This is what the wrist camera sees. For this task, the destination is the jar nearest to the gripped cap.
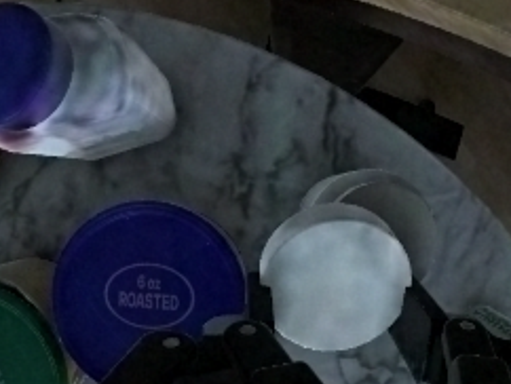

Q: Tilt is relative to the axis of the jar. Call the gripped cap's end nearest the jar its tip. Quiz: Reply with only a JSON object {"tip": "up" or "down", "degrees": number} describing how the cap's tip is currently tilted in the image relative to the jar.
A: {"tip": "up", "degrees": 17}
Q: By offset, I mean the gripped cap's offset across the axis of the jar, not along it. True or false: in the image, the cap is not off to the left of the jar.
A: False
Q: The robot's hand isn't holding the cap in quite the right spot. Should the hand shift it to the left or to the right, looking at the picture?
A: It should shift it to the right.
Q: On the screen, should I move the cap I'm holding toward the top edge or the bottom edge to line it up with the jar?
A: top
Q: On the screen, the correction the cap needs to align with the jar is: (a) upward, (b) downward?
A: (a) upward
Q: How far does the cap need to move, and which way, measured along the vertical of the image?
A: 9 mm toward the top
